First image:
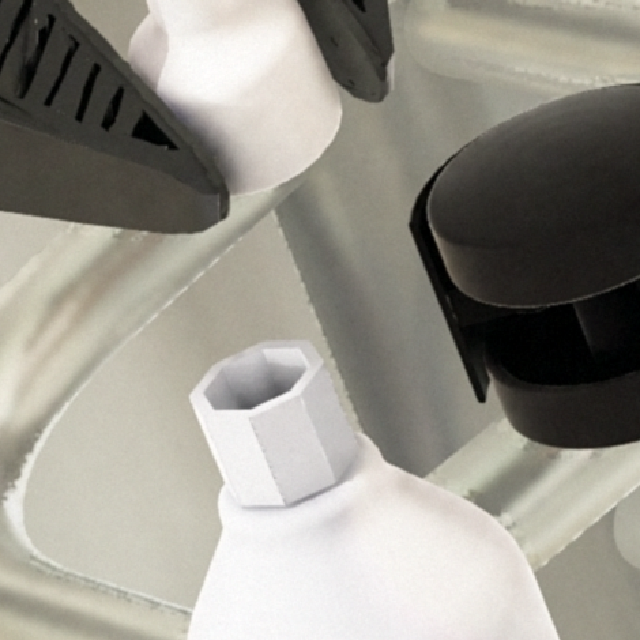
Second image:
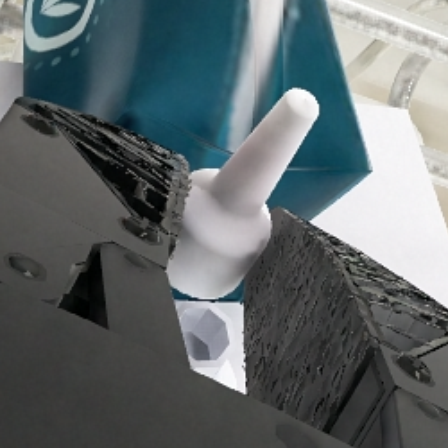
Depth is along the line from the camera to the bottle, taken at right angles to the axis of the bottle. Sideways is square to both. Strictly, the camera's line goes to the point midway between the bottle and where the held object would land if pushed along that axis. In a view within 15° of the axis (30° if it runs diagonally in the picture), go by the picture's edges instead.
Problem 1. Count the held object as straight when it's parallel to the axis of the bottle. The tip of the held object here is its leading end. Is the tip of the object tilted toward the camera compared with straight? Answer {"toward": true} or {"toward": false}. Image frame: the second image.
{"toward": true}
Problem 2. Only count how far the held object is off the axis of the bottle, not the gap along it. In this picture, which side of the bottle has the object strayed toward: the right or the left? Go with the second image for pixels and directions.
It has strayed toward the left.
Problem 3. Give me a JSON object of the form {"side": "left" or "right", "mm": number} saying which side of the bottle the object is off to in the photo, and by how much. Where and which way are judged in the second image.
{"side": "left", "mm": 9.9}
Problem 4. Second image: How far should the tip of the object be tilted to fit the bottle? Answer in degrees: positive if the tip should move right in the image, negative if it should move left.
+2°
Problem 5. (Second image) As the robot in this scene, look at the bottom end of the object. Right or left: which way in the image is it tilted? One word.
left
